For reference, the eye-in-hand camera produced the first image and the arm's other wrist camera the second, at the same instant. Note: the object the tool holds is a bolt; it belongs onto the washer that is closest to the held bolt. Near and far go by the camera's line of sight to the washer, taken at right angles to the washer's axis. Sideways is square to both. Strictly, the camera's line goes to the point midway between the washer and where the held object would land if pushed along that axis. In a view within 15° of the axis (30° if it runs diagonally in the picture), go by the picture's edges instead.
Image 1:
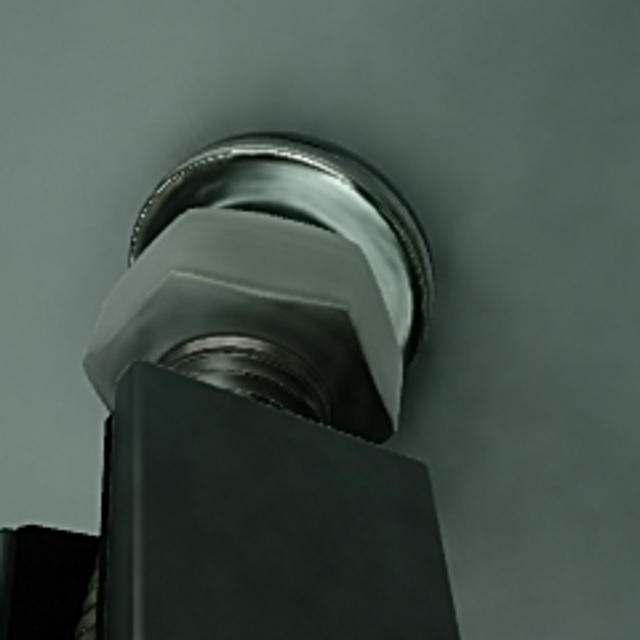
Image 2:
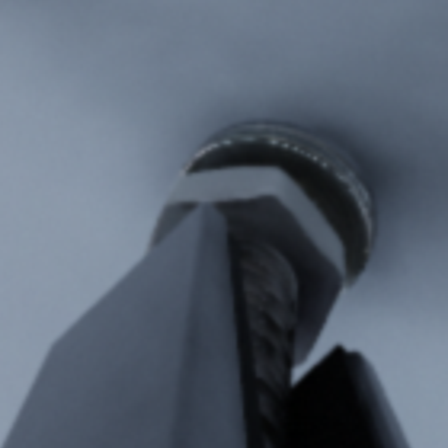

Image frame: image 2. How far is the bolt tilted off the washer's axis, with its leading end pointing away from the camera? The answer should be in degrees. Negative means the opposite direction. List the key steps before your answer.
If it were straight, the bolt would be seen about 39° from end-on
It's seen about 30° from end-on
Its back end leans 39 - 30 = 9° nearer to the camera, so its leading end points further from the camera
So: 9
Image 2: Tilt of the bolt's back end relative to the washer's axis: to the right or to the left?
Right
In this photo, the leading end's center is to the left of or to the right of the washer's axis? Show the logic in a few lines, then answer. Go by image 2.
Leading end at (242, 249), washer at (266, 227)
Gap along the axis ≈ 8.8 mm
Pushed straight on, it lands at (255, 219)
Its miss has a component of 13.4 px to the left
Scale that way ≈ 5.72 px/mm
Offset = 13.4 / 5.72 = 2.3 mm
So: Left
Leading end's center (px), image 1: (255, 325)
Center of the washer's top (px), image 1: (270, 300)
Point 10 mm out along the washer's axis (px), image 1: (244, 347)
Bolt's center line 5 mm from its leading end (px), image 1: (248, 357)
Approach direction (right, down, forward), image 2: [0.32, -0.35, 0.88]
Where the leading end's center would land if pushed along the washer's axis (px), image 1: (277, 284)
